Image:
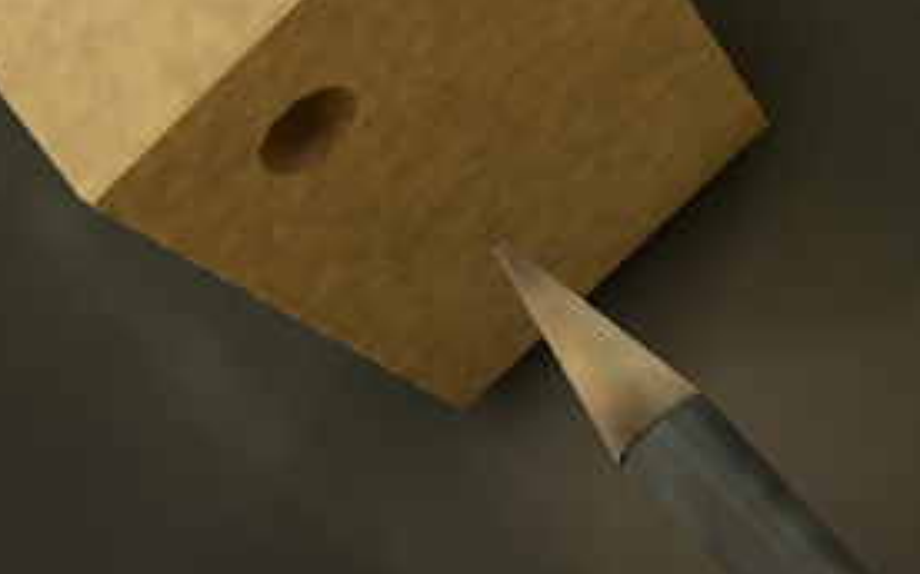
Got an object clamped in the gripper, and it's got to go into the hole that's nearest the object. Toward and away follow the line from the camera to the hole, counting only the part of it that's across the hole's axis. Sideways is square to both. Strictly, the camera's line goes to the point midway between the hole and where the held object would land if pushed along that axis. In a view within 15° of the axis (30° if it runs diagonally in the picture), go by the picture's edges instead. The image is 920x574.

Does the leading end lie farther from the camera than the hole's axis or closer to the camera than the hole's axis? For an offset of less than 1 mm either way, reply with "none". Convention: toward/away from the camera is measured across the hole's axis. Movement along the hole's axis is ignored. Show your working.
Leading end at x=500, y=245, hole at x=308, y=131
Gap along the axis ≈ 13.4 mm
Pushed straight in, it lands at x=382, y=113
Its miss has a component of 35.9 px farther from the camera
Scale that way ≈ 7.47 px/mm
Offset = 35.9 / 7.47 = 4.8 mm
So: Farther

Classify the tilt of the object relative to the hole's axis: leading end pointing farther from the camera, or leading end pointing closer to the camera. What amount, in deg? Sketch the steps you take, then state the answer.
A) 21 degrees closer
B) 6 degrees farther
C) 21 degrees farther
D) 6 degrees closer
If it were straight, the object would be seen about 65° from end-on
It's seen about 71° from end-on
Its back end leans 71 - 65 = 6° farther from the camera, so its leading end points closer to the camera
So: D

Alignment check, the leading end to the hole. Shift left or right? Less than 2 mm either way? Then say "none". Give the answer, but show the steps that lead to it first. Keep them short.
Leading end at x=500, y=245, hole at x=308, y=131
Gap along the axis ≈ 13.4 mm
Pushed straight in, it lands at x=382, y=113
Its miss has a component of 67.1 px right
Scale that way ≈ 14.73 px/mm
Offset = 67.1 / 14.73 = 4.6 mm
So: Left

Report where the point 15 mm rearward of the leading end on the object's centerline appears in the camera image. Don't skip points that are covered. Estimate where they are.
x=651, y=413
